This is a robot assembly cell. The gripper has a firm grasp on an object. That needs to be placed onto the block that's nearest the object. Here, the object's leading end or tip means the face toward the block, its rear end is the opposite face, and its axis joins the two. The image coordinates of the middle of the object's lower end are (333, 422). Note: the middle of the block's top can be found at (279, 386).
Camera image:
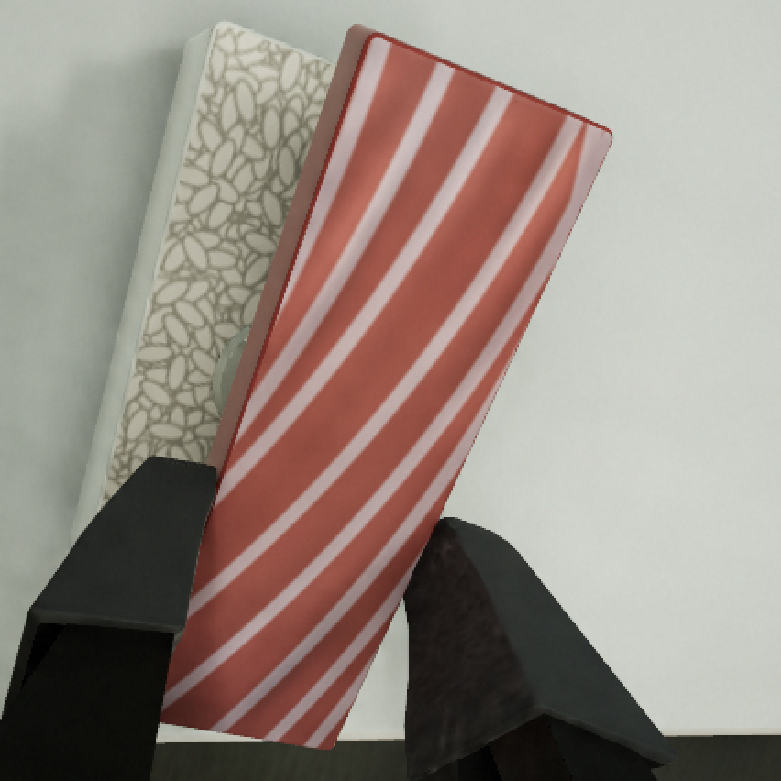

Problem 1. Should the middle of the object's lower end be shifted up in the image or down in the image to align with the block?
Up

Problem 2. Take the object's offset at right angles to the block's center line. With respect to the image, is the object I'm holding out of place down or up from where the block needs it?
down

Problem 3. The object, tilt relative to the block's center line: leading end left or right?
Right

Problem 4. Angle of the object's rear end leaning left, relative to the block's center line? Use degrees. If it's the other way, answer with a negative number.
6

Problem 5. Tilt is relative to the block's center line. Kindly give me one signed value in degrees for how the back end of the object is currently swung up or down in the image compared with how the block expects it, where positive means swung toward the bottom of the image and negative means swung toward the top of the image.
+10°

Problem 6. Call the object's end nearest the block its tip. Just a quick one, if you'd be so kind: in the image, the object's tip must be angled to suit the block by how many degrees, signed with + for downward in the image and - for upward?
+10°
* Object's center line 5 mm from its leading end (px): (341, 442)
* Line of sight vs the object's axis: 26 deg
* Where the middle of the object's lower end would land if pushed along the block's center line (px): (311, 402)
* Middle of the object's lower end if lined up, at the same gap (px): (300, 405)
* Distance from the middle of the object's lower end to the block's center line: 4.4 mm
